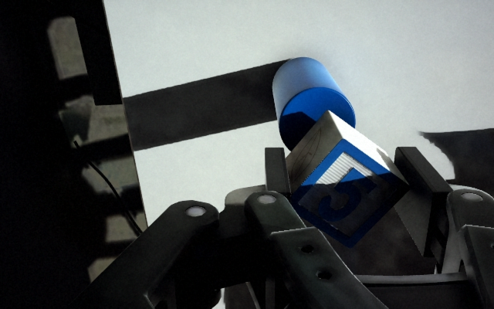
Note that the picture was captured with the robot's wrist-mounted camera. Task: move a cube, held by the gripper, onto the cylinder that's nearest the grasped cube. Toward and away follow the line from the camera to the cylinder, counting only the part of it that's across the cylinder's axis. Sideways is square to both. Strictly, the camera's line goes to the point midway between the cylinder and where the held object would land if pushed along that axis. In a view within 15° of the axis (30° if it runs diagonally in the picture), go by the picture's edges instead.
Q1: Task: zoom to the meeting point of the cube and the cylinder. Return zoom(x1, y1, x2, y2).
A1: zoom(230, 40, 450, 260)
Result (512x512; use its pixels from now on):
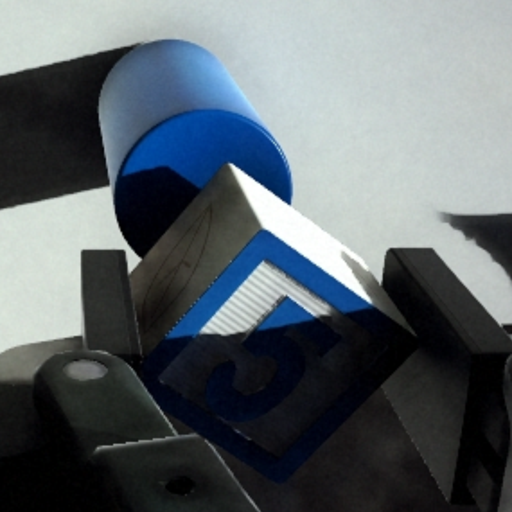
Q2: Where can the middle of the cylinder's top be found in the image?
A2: (203, 198)
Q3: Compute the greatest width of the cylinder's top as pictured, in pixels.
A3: 182 px
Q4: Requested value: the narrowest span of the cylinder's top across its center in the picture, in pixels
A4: 166 px
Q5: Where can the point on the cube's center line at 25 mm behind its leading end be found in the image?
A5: (264, 349)
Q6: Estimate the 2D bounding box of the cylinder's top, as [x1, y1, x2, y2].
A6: [113, 111, 294, 280]
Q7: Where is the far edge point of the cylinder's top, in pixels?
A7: (231, 275)
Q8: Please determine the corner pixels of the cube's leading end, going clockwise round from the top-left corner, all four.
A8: (228, 157), (364, 260), (243, 389), (109, 297)
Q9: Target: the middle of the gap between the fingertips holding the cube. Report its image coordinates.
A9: (247, 307)
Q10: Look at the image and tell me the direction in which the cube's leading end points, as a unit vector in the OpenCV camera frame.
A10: [0.00, -0.39, 0.92]
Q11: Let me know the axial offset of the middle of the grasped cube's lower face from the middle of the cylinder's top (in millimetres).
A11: 5.3 mm
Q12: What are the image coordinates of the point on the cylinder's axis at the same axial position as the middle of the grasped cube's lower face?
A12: (207, 209)
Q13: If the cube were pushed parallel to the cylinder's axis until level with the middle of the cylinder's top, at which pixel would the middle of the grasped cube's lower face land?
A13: (231, 266)
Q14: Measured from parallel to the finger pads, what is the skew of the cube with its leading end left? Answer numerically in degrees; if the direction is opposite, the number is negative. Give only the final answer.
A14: 0
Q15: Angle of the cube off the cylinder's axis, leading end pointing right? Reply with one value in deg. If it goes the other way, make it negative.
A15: -1
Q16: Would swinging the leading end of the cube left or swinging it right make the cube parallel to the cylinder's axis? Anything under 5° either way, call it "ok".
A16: ok
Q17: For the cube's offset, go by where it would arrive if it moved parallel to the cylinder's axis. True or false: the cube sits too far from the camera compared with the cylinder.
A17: True
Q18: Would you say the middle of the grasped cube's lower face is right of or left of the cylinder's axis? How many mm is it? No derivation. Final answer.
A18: Right, 0.4 mm
